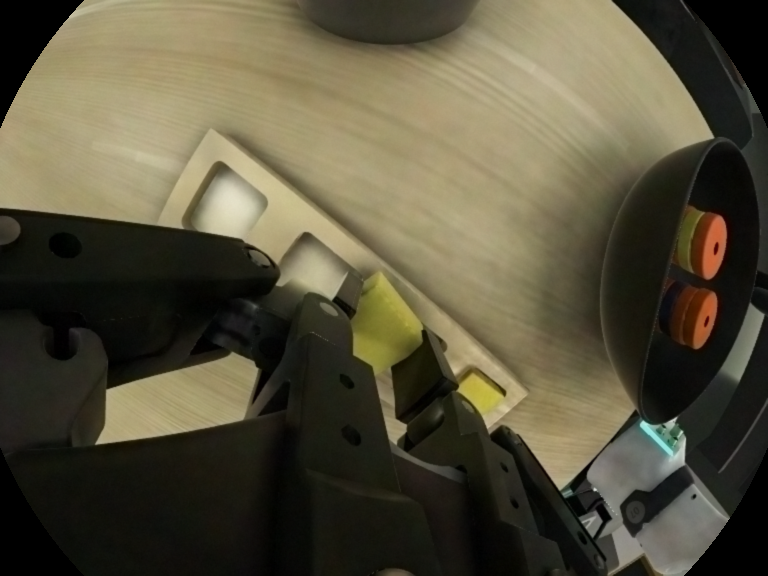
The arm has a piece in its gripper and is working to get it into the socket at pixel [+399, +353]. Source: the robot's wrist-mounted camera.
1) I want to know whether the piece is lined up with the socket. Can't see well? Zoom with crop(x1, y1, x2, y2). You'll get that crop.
crop(190, 160, 510, 480)
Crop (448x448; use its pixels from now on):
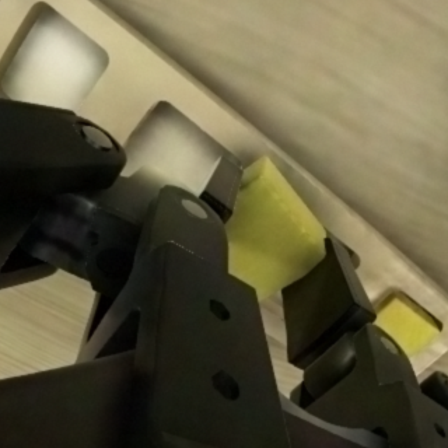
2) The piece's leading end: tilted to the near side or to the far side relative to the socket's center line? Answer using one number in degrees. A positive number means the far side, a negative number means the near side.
-2
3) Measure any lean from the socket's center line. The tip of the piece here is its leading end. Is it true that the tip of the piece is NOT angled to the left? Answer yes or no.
yes
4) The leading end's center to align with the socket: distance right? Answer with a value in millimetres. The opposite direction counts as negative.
9.7
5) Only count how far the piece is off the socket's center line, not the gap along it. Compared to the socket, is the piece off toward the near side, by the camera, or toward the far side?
Toward the near side, 21.5 mm.
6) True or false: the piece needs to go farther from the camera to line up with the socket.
True
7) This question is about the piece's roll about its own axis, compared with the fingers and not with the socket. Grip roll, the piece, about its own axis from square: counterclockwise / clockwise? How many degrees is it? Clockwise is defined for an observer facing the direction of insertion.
Clockwise, 14 degrees
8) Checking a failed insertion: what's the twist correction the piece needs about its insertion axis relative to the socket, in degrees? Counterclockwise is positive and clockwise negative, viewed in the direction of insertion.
12°
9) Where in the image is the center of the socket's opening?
(293, 270)
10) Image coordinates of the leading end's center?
(256, 220)
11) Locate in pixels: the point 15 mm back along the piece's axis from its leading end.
(251, 245)
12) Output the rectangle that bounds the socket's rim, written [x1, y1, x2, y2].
[220, 202, 365, 327]
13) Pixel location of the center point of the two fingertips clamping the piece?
(263, 226)
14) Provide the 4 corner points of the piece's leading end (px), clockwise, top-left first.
(187, 209), (265, 153), (326, 230), (249, 278)
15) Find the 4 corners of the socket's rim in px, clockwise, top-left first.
(292, 202), (365, 260), (293, 327), (220, 279)
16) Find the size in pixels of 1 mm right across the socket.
3.0
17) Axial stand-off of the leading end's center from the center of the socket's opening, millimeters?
3.8 mm
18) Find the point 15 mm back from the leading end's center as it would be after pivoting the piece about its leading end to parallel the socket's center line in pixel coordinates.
(257, 243)
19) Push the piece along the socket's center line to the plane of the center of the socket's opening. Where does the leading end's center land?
(256, 215)
